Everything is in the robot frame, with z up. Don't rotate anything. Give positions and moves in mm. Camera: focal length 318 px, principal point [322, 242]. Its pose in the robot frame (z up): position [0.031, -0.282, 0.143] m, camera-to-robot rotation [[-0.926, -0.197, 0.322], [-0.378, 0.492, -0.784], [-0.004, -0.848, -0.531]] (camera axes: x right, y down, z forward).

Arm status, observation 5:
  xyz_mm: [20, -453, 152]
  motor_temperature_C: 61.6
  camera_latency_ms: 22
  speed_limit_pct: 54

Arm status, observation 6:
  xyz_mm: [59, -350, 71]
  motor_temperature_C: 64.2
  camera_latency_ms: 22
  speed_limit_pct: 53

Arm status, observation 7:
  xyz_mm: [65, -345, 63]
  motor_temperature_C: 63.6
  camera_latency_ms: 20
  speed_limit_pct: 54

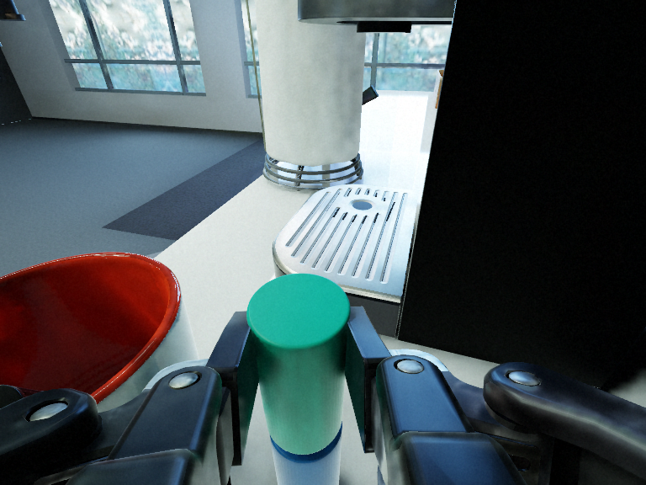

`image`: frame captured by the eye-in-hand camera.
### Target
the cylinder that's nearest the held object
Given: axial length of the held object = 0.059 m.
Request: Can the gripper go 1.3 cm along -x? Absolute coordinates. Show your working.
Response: Now at [65, -345, 63]
Move by [-13, 0, 0]
x: 65 - 13 = 52
y: -345 + 0 = -345
z: 63 + 0 = 63
=> [52, -345, 63]
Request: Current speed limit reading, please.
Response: 54%
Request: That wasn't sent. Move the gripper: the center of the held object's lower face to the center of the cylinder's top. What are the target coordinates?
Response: [65, -346, 56]
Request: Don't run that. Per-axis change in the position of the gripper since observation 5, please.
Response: [45, 108, -89]
